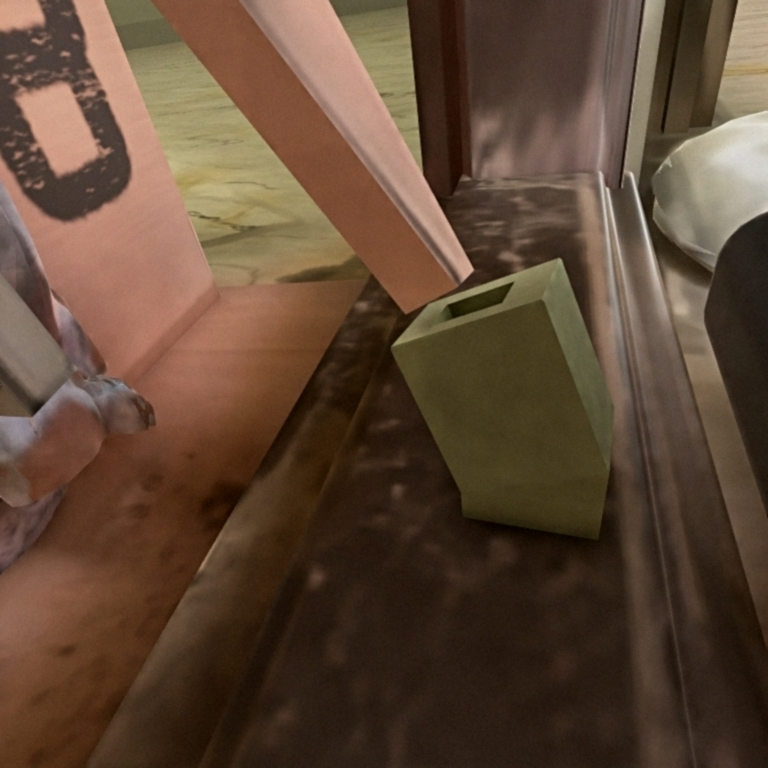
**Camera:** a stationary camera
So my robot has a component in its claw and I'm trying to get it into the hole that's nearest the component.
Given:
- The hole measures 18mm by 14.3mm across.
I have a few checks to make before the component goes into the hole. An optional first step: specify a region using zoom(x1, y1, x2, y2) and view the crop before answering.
zoom(280, 0, 690, 410)
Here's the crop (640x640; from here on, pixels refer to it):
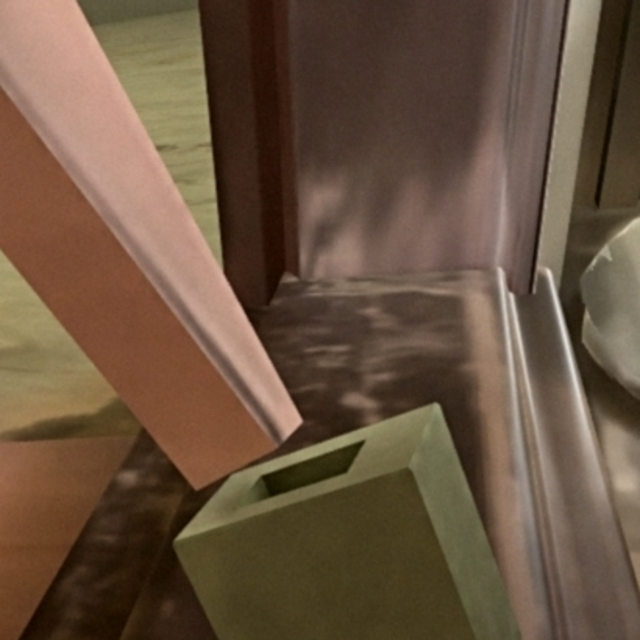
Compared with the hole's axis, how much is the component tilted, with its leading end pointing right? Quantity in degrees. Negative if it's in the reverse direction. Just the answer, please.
+10
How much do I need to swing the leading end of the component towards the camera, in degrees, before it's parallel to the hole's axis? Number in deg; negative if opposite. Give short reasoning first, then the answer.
If it were straight, the component would be seen about 78° from end-on
It's seen about 82° from end-on
Its rear end leans 82 - 78 = 4° farther from the camera, so its leading end points closer to the camera
So: -4
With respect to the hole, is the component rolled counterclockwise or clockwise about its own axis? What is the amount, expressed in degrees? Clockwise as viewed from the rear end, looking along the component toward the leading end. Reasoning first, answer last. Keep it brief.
Across its leading end, its midline runs from (210, 477) to (290, 435)
Matched to the hole, that would run from (204, 483) to (295, 429)
So it's rolled about 14° clockwise
So: 14° clockwise
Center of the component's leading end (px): (248, 457)
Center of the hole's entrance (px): (300, 474)
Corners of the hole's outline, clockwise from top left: (260, 475), (367, 438), (347, 473), (232, 510)
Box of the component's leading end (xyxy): [195, 421, 303, 491]
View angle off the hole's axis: 76°
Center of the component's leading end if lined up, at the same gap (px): (286, 440)
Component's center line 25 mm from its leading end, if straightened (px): (176, 294)
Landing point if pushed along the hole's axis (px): (262, 490)
